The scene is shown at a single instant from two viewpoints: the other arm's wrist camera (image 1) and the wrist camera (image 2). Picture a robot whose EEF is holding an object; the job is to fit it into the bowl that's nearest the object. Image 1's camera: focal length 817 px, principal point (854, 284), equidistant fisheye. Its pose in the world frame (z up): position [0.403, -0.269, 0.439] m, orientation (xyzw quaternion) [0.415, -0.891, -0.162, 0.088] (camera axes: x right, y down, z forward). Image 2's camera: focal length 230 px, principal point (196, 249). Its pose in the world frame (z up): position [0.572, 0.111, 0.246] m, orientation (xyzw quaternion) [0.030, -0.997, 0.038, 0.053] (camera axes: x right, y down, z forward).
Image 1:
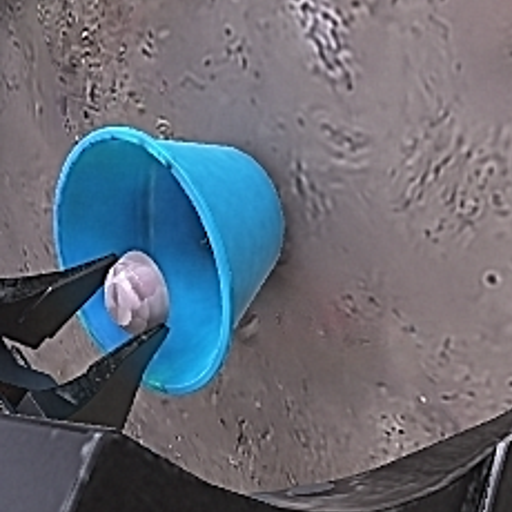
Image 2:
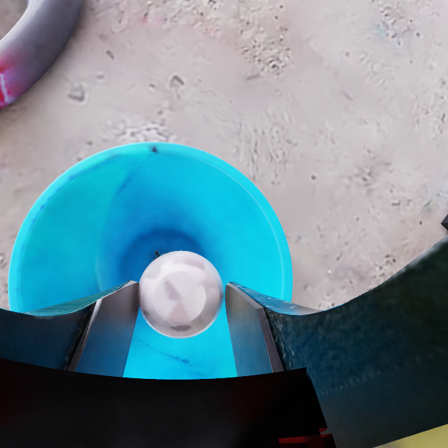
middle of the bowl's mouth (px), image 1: (148, 259)
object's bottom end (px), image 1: (142, 292)
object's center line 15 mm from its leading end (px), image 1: (126, 300)
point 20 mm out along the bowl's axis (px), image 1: (127, 271)
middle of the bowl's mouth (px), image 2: (160, 276)
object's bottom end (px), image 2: (180, 293)
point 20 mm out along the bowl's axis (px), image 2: (159, 277)
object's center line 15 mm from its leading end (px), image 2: (180, 295)
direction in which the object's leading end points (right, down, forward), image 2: [-0.04, 0.12, 0.99]
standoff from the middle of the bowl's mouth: 12.9 mm
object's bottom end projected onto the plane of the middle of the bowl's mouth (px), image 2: (180, 291)
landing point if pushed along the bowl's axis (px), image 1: (156, 284)
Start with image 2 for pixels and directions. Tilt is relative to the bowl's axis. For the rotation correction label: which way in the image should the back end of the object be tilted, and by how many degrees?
Right, 3.8°
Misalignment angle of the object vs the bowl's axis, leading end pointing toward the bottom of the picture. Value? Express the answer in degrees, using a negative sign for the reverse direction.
2.4
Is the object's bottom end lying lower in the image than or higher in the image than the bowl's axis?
lower
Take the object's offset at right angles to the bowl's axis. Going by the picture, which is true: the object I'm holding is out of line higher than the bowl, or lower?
lower
